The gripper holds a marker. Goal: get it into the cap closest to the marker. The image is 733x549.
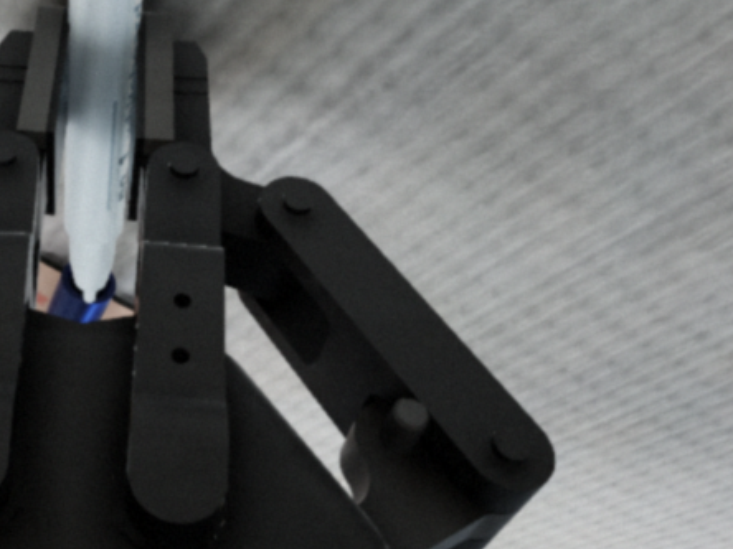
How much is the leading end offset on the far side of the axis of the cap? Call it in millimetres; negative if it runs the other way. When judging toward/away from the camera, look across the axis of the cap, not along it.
-8
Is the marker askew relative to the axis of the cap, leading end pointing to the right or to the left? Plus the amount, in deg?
Right, 14°
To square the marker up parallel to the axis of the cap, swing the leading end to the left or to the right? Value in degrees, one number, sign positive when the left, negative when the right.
14
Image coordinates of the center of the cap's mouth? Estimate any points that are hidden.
[89, 279]
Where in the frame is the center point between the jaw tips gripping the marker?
[102, 68]
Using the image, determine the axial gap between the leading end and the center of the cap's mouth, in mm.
3 mm
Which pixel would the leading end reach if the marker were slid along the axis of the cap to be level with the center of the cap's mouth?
[86, 305]
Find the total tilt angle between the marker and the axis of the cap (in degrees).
14°
